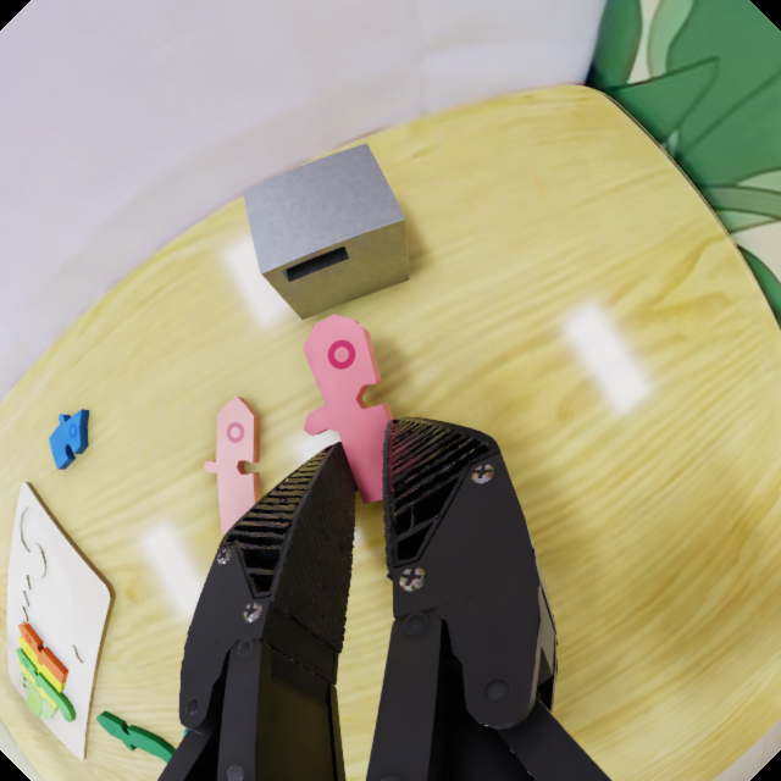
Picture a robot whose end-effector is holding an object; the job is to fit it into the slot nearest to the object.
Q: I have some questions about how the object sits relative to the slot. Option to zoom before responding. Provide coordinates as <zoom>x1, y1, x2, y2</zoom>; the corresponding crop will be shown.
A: <zoom>170, 200, 480, 510</zoom>
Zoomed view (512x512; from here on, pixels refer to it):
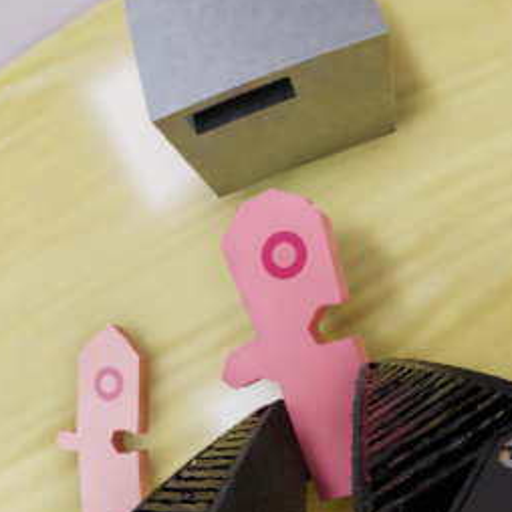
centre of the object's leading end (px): (262, 198)
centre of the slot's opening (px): (241, 106)
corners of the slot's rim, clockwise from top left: (184, 117), (288, 75), (296, 96), (198, 135)
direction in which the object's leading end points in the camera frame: [-0.34, -0.94, 0.06]
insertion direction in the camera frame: [-0.34, -0.93, 0.17]
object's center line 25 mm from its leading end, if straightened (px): (297, 304)
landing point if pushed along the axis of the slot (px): (233, 108)
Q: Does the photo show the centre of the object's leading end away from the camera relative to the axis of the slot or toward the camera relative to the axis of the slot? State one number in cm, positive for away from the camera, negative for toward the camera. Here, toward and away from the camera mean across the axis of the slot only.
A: 0.0
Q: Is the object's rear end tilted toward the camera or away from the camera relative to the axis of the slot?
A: away
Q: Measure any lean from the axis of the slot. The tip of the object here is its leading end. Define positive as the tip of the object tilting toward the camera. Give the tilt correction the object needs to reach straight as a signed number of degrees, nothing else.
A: -6
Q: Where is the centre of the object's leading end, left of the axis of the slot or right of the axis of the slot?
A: left
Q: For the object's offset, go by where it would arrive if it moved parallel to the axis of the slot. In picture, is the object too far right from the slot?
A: No
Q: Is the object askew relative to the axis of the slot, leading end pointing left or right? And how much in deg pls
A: 1 degree left
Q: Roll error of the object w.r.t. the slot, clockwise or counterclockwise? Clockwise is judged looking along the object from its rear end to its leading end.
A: counterclockwise
